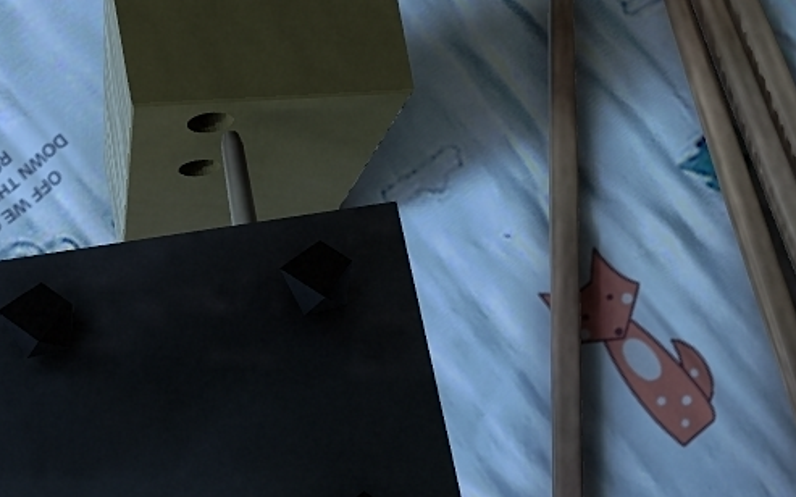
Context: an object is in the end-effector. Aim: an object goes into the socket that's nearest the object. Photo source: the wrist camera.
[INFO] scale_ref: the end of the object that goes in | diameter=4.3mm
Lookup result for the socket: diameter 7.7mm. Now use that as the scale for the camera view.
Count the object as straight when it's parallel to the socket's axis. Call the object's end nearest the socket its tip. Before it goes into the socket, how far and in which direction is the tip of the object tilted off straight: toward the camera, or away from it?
7° away from the camera

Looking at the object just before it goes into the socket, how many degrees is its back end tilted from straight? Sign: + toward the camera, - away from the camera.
+7°

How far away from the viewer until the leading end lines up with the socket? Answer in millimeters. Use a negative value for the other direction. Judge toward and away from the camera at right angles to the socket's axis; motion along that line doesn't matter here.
1.7

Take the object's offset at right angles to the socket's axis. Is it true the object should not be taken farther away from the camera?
No

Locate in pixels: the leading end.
[230, 135]

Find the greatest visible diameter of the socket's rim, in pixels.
47

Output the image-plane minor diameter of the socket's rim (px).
20

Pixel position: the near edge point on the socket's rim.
[208, 112]

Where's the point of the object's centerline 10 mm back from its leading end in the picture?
[239, 191]

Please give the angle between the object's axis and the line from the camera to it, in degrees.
60

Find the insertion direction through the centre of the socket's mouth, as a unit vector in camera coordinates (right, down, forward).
[-0.18, -0.98, 0.06]

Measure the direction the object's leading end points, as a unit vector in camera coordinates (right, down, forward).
[-0.17, -0.97, 0.18]

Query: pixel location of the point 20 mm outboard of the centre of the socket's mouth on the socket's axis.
[230, 240]

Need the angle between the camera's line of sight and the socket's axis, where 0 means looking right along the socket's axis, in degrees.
66

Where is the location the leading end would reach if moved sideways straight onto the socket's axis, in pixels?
[213, 141]

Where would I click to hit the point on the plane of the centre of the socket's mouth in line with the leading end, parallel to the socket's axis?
[227, 116]
